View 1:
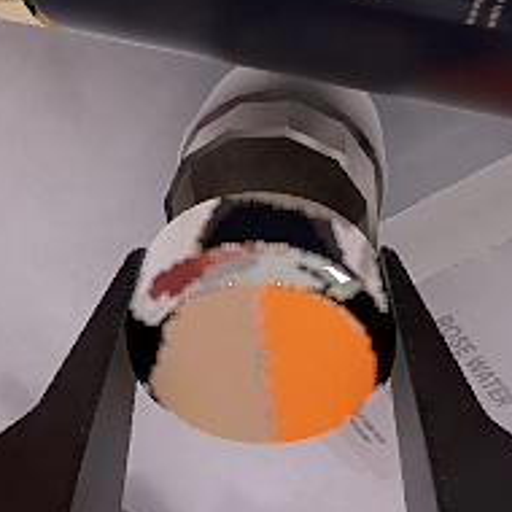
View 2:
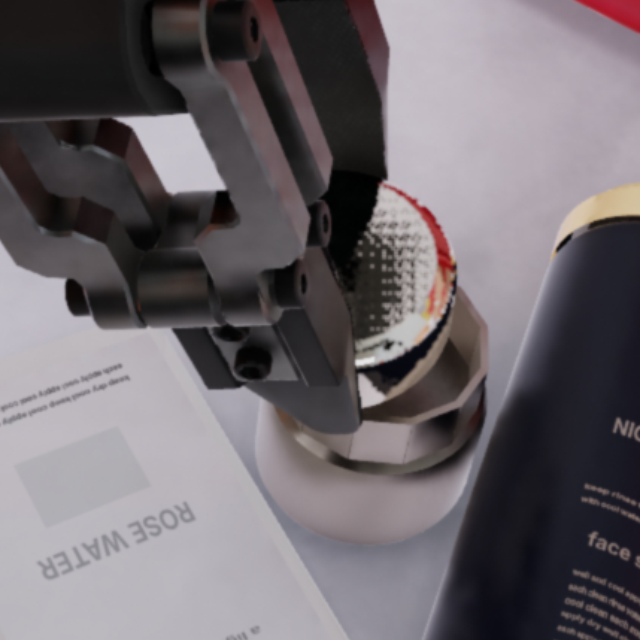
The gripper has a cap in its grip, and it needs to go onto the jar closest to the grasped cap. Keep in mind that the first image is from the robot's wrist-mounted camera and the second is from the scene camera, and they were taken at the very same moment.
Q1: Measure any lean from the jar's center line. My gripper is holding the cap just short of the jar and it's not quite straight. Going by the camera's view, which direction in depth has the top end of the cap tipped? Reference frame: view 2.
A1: Toward the camera

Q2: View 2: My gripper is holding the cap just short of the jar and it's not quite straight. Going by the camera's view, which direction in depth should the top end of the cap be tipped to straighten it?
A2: Away from the camera

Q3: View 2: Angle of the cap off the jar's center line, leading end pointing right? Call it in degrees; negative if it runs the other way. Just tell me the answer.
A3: +4

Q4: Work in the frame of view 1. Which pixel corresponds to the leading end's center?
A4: (261,294)

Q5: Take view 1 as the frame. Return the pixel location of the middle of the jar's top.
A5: (268,226)

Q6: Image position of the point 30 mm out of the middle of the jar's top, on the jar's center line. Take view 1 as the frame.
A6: (235,366)

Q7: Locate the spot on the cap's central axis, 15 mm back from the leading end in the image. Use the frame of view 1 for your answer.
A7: (258,370)

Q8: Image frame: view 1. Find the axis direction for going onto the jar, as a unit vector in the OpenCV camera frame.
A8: [0.17, -0.40, 0.90]

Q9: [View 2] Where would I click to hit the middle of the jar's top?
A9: (387,338)

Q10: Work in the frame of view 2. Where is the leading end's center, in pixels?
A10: (333,306)

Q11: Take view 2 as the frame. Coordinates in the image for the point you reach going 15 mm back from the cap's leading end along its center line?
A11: (335,256)

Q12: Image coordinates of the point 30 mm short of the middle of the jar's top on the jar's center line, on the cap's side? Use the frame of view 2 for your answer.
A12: (412,223)

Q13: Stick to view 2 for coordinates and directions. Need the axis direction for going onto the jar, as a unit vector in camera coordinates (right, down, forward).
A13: [-0.18, 0.63, 0.75]

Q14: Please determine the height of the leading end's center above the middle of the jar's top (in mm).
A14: 5.1 mm

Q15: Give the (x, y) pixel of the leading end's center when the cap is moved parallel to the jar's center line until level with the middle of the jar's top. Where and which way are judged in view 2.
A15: (330,324)

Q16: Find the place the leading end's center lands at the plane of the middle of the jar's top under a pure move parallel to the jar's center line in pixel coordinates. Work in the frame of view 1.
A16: (265,274)

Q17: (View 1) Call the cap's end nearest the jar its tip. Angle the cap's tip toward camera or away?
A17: away
